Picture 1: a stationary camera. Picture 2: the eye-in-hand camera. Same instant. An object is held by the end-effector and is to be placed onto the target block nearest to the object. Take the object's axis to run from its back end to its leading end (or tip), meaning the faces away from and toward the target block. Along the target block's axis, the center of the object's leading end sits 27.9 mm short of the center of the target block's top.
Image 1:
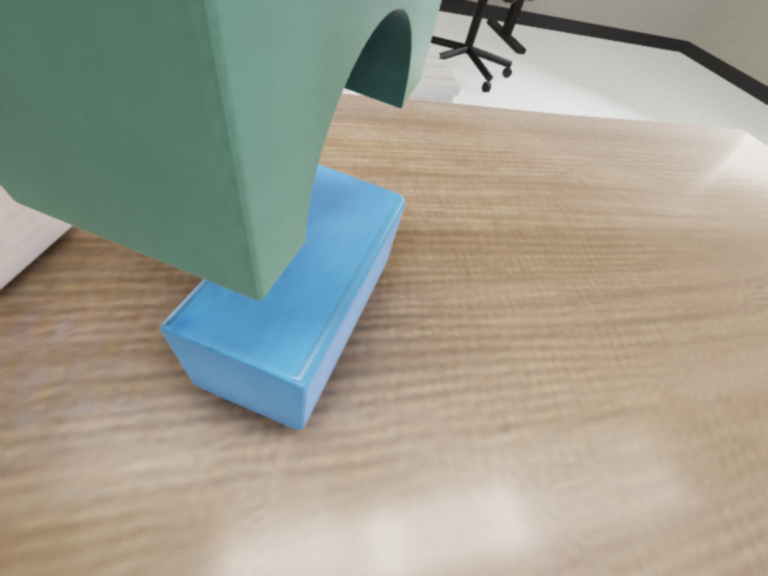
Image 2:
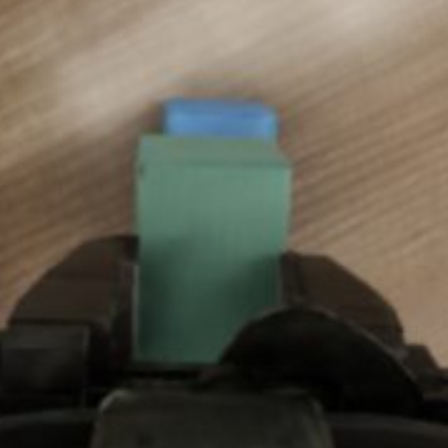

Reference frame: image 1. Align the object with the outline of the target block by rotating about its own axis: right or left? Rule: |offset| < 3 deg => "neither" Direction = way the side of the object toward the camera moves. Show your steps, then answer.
Across its leading end, its midline runs from (198, 93) to (367, 156)
Matched to the target block, that would run from (198, 93) to (367, 157)
So it's rolled about 0°
So: neither
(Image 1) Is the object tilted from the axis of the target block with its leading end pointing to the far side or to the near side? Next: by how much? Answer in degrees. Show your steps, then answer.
If it were straight, the object would be seen about 61° from end-on
It's seen about 59° from end-on
Its back end leans 61 - 59 = 2° to the near side, so its leading end points to the far side
So: 2 deg to the far side
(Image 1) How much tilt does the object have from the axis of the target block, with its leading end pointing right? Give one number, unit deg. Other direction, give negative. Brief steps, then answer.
Leading end at (281, 124)
10 mm back along its center line: (276, 55)
If it were straight, that would be at (277, 54)
The difference has a component of 0.9 px left
At about 7.67 px/mm, that's 0.9 / 7.67 = 0.1 mm
Its back end leans asin(0.1 / 10) = 1° that way, so its leading end points right
So: 1
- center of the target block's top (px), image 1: (309, 245)
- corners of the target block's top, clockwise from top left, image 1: (313, 159), (407, 195), (302, 390), (153, 325)
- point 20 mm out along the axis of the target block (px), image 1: (309, 169)
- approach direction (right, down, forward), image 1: [-0.18, 0.60, 0.78]
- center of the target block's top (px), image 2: (215, 226)
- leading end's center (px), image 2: (201, 266)
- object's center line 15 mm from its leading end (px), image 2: (202, 290)
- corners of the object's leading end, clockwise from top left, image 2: (140, 132), (274, 137), (258, 392), (130, 391)
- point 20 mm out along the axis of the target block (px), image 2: (218, 248)
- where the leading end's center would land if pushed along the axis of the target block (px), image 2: (199, 233)
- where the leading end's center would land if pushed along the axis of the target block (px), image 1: (288, 244)
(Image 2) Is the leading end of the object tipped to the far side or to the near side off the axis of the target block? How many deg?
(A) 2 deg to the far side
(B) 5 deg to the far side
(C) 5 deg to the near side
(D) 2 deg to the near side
D
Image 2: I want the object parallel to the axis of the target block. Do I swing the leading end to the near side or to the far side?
far side
